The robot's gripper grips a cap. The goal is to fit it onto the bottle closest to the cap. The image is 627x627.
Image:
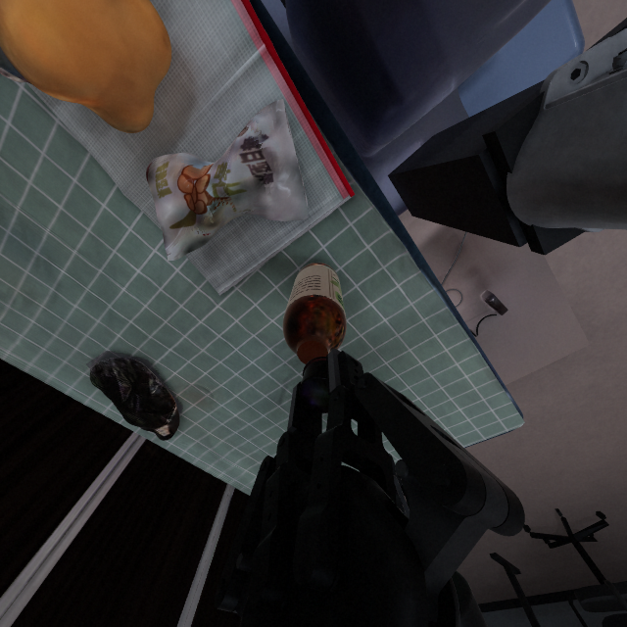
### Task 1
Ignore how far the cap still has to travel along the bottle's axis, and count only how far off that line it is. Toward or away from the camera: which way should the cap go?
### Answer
Away from the camera

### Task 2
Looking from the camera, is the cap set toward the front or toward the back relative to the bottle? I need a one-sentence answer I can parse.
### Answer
It is set toward the front.

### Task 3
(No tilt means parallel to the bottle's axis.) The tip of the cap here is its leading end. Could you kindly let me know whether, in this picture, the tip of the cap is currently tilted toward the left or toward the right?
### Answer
The tip is tilted toward the right.

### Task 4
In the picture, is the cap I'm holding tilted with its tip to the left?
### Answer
No

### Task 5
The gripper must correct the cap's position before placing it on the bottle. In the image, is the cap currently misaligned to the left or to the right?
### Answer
To the right

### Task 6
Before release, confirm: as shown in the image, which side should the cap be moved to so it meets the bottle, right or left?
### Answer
Left

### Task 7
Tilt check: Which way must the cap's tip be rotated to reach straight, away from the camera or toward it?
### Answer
The tip must be rotated 6° toward the camera.

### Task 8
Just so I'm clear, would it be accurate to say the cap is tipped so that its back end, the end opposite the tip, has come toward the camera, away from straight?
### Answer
Yes
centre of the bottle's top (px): (312, 353)
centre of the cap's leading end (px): (325, 376)
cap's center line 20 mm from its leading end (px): (321, 395)
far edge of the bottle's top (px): (312, 365)
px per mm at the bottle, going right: 1.2
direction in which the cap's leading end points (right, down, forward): [0.18, -0.38, 0.91]
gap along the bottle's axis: 29 mm
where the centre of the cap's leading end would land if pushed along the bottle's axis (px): (325, 351)
